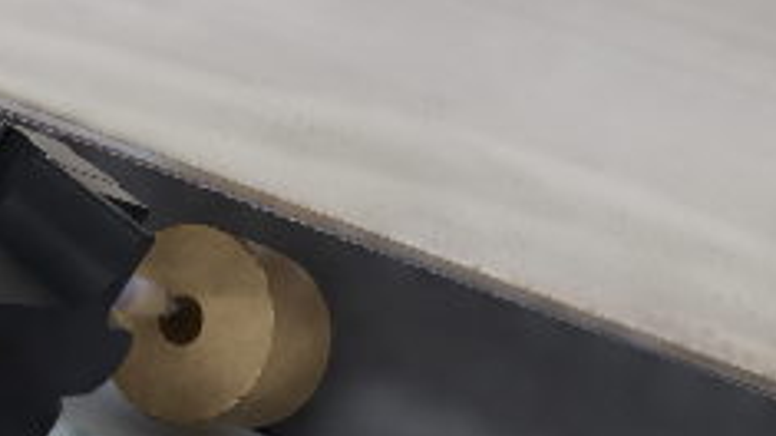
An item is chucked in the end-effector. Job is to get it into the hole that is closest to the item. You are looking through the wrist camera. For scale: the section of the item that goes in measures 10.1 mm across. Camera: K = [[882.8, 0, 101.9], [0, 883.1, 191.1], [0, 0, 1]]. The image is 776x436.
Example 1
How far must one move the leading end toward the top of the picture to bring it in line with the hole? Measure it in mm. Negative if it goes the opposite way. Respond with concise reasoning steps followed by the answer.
Leading end at (176, 307), hole at (180, 320)
Gap along the axis ≈ 0.4 mm
Pushed straight in, it lands at (177, 307)
Its miss has a component of 11.8 px toward the top of the picture
Scale that way ≈ 3.65 px/mm
Offset = 11.8 / 3.65 = 3.2 mm
Answer: -3.2
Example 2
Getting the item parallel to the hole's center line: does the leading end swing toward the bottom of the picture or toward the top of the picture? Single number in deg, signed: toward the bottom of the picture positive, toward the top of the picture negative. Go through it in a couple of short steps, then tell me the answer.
Leading end at (176, 307)
20 mm back along its center line: (136, 296)
If it were straight, that would be at (136, 296)
The difference has a component of 0.3 px toward the top of the picture
At about 3.89 px/mm, that's 0.3 / 3.89 = 0.1 mm
Its rear end leans asin(0.1 / 20) = 0° that way
Answer: 0
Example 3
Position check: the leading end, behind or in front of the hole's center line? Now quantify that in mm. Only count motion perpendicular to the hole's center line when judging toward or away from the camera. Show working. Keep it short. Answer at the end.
Leading end at (176, 307), hole at (180, 320)
Gap along the axis ≈ 0.4 mm
Pushed straight in, it lands at (177, 307)
Its miss has a component of 6.2 px away from the viewer
Scale that way ≈ 3.09 px/mm
Offset = 6.2 / 3.09 = 2.0 mm
Answer: 2.0 mm behind
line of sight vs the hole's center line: 32°
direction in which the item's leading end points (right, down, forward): [0.58, 0.24, 0.78]
